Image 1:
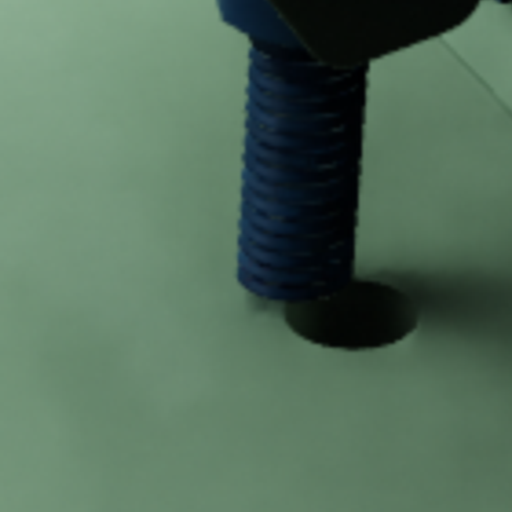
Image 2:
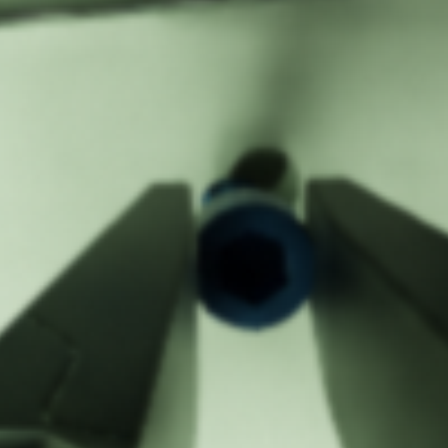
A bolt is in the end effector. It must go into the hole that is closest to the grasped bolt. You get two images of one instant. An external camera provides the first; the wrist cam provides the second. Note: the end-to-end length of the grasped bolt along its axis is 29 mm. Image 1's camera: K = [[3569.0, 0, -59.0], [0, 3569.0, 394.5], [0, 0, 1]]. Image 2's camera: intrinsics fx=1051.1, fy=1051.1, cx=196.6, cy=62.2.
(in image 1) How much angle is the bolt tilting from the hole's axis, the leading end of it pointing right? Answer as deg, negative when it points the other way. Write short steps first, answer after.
Leading end at (294, 273)
10 mm back along its center line: (301, 146)
If it were straight, that would be at (297, 147)
The difference has a component of 4.6 px right
At about 14.81 px/mm, that's 4.6 / 14.81 = 0.3 mm
Its back end leans asin(0.3 / 10) = 2° that way, so its leading end points left
Final answer: -2
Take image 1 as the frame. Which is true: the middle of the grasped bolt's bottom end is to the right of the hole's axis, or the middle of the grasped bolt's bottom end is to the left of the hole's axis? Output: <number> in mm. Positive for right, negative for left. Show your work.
Leading end at (294, 273), hole at (351, 312)
Gap along the axis ≈ 1.1 mm
Pushed straight in, it lands at (294, 287)
Its miss has a component of 58.1 px left
Scale that way ≈ 14.55 px/mm
Offset = 58.1 / 14.55 = 4.0 mm
Final answer: -4.0
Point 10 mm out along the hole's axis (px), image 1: (355, 185)
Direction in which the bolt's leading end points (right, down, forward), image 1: [0.00, 0.84, 0.54]
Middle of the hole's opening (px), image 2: (265, 183)
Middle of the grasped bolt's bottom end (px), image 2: (232, 208)
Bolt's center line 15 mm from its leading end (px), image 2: (241, 236)
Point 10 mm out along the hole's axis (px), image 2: (274, 202)
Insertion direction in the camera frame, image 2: [-0.03, -0.10, 0.99]
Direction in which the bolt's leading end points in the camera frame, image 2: [-0.03, -0.07, 1.00]
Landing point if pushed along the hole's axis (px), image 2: (231, 206)
